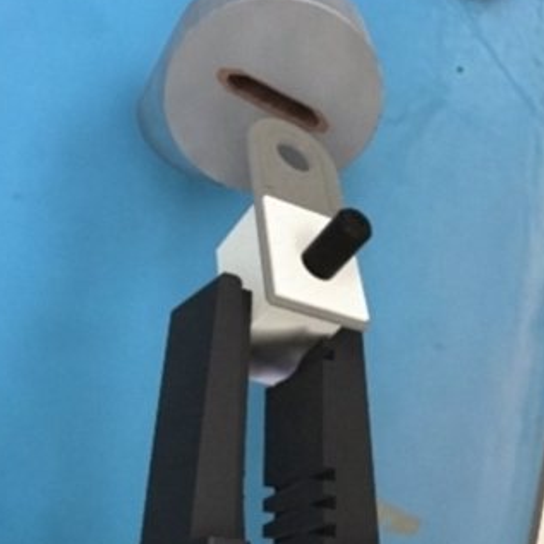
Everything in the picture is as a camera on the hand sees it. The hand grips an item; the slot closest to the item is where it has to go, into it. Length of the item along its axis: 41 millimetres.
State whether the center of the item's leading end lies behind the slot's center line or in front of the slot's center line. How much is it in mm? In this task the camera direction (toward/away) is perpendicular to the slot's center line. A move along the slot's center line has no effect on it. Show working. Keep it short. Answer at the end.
Leading end at (287, 124), slot at (273, 101)
Gap along the axis ≈ 9.7 mm
Pushed straight in, it lands at (284, 99)
Its miss has a component of 0.6 px toward the viewer
Scale that way ≈ 5.06 px/mm
Offset = 0.6 / 5.06 = 0.1 mm
Answer: in front, 0.1 mm

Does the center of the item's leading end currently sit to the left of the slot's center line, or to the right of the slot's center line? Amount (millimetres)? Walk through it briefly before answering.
Leading end at (287, 124), slot at (273, 101)
Gap along the axis ≈ 9.7 mm
Pushed straight in, it lands at (284, 99)
Its miss has a component of 11.2 px to the right
Scale that way ≈ 5.62 px/mm
Offset = 11.2 / 5.62 = 2.0 mm
Answer: right, 2.0 mm

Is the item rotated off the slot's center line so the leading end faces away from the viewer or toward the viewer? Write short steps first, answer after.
If it were straight, the item would be seen about 27° from end-on
It's seen about 41° from end-on
Its rear end leans 41 - 27 = 14° away from the viewer, so its leading end points toward the viewer
Answer: toward

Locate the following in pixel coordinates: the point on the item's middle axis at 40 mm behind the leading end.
(319, 312)

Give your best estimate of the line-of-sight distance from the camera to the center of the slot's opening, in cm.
16.2 cm

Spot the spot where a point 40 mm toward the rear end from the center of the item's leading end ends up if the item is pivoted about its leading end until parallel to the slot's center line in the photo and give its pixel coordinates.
(302, 263)

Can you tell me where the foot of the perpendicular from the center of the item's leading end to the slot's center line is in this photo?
(275, 126)
